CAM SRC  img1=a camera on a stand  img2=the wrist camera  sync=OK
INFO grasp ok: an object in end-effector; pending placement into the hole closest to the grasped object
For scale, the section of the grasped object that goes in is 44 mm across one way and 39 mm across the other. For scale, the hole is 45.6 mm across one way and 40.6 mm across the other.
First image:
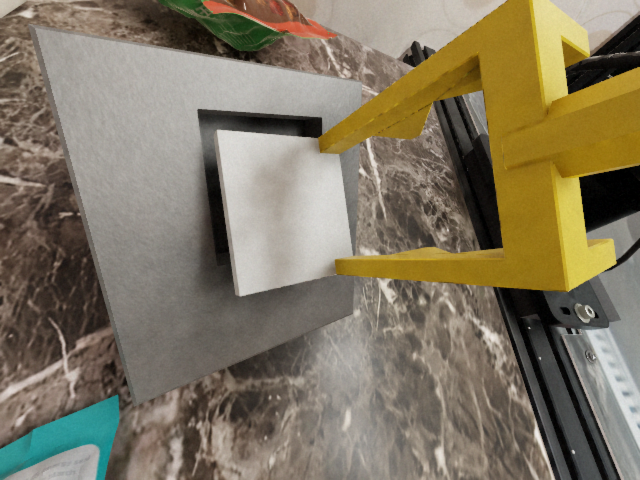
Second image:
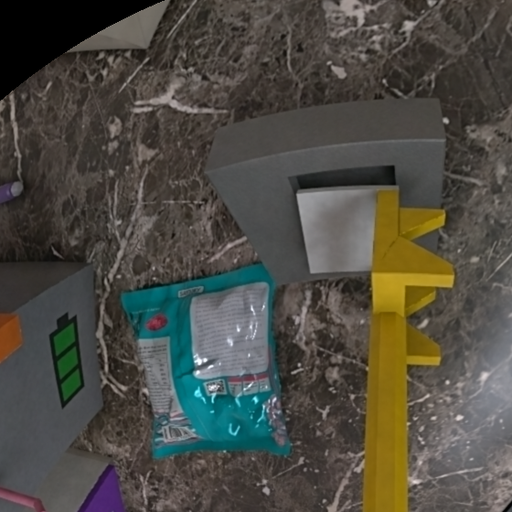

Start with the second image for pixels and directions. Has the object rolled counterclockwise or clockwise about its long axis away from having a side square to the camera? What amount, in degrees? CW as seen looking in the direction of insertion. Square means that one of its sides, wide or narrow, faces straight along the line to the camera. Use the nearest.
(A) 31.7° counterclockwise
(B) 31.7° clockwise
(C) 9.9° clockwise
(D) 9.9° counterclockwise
D

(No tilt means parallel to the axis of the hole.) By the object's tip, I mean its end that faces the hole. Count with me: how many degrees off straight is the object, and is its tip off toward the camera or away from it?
18.6 degrees, away from the camera.

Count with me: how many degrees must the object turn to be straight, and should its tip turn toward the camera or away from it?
18.6 degrees, toward the camera.

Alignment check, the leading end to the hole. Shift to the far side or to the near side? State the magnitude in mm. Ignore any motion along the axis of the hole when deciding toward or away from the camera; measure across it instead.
5.4 mm to the near side

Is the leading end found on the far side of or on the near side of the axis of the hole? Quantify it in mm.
5.4 mm to the far side

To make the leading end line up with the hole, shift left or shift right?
Left

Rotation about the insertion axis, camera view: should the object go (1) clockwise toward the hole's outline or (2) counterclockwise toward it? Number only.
2

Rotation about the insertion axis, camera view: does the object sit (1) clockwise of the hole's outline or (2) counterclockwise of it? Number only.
1

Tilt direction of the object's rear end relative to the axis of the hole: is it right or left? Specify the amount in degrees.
3.7° left
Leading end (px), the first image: x=288, y=210
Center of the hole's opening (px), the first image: x=271, y=188
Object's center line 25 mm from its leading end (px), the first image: x=334, y=194
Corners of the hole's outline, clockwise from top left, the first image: x=196, y=108, x=322, y=117, x=322, y=242, x=217, y=266
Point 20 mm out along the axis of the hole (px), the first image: x=303, y=197
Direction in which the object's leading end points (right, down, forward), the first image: [-0.52, 0.06, 0.85]
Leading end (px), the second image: x=350, y=228
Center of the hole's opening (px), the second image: x=348, y=204
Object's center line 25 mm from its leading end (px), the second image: x=346, y=260
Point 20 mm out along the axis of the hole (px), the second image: x=347, y=238
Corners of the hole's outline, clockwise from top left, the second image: x=287, y=176, x=394, y=165, x=398, y=231, x=311, y=239
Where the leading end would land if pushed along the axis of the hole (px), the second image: x=351, y=212
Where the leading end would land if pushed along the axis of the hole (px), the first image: x=274, y=205

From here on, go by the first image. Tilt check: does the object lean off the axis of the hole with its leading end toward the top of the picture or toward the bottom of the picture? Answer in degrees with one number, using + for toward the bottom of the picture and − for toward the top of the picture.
17.2

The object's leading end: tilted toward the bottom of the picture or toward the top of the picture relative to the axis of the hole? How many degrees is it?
17.2° down
